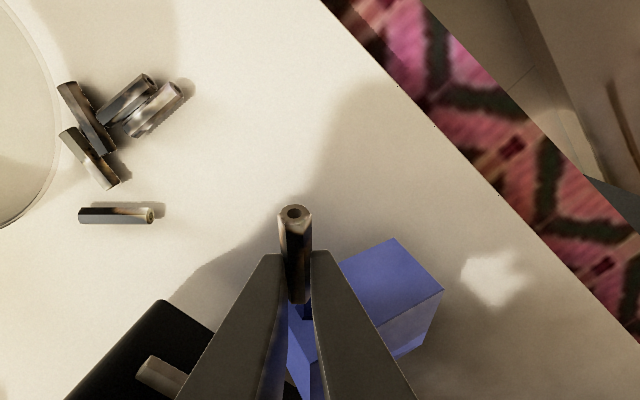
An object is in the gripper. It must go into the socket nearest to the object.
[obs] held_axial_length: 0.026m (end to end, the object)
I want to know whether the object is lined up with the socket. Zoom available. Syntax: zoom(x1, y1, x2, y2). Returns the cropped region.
zoom(170, 180, 370, 380)
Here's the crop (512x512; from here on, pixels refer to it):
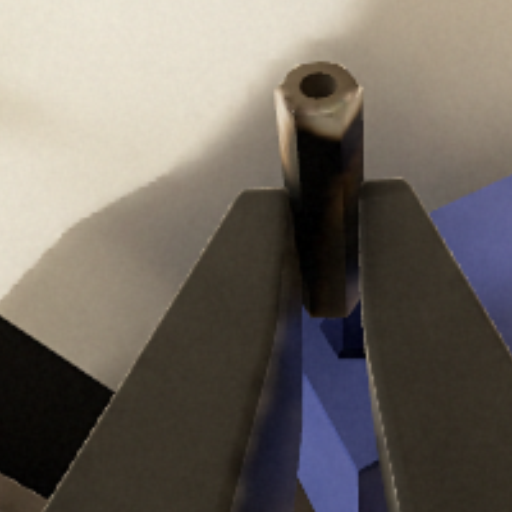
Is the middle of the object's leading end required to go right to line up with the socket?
Yes
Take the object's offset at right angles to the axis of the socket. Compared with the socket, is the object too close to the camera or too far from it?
Too close
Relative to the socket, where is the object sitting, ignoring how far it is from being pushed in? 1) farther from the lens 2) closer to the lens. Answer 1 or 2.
2
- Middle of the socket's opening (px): x=361, y=325
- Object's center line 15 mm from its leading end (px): x=323, y=185
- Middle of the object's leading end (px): x=329, y=293
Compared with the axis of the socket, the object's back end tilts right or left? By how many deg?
0°
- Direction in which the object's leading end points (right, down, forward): [-0.01, 0.75, 0.66]
